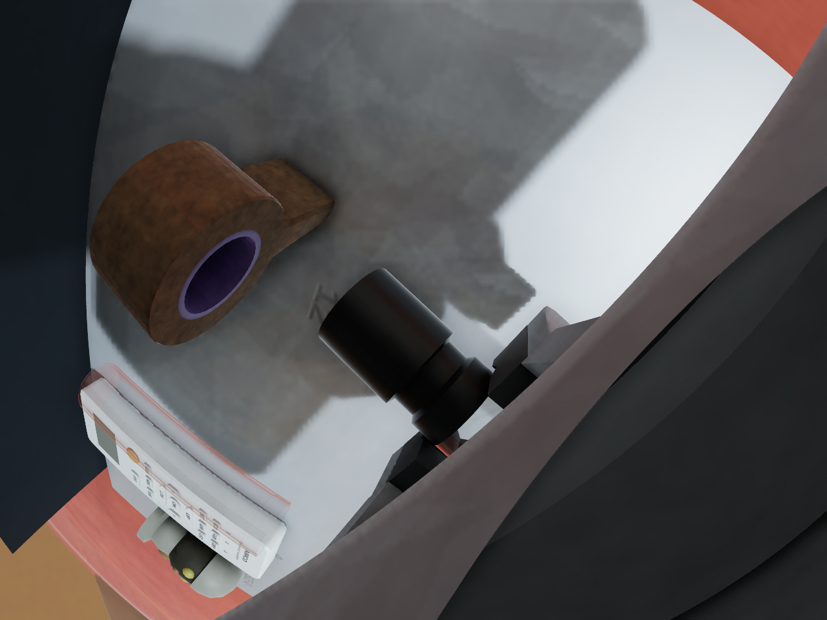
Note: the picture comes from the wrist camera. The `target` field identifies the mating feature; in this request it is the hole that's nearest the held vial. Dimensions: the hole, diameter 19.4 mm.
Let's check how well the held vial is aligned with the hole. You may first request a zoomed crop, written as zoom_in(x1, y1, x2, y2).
zoom_in(150, 120, 600, 570)
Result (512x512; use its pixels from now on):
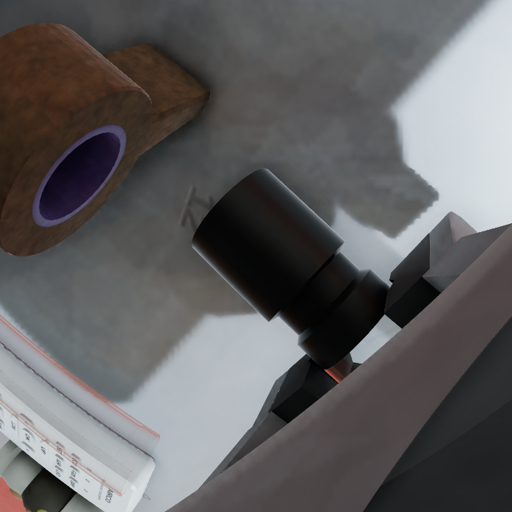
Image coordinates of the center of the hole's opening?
[81, 177]
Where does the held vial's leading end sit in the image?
[231, 209]
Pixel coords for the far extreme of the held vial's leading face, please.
[236, 219]
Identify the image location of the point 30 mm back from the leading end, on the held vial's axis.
[359, 330]
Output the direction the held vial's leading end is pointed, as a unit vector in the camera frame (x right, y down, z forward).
[-0.73, -0.68, 0.12]
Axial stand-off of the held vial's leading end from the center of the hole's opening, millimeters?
23.6 mm
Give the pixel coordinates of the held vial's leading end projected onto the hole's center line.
[178, 267]
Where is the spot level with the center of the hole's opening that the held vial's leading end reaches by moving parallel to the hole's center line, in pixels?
[134, 125]
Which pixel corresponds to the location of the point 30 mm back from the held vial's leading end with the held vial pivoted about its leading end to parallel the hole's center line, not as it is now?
[364, 320]
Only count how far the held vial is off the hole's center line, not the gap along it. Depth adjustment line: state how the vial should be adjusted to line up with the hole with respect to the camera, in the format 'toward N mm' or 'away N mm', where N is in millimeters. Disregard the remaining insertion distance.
toward 2.6 mm
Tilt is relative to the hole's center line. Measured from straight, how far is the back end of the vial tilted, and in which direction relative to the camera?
6°, toward the camera
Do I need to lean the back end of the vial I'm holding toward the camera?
No.
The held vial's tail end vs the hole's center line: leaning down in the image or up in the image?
Down
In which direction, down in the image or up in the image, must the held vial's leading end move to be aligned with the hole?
Down
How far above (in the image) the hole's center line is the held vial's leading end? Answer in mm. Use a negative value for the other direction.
+13.2
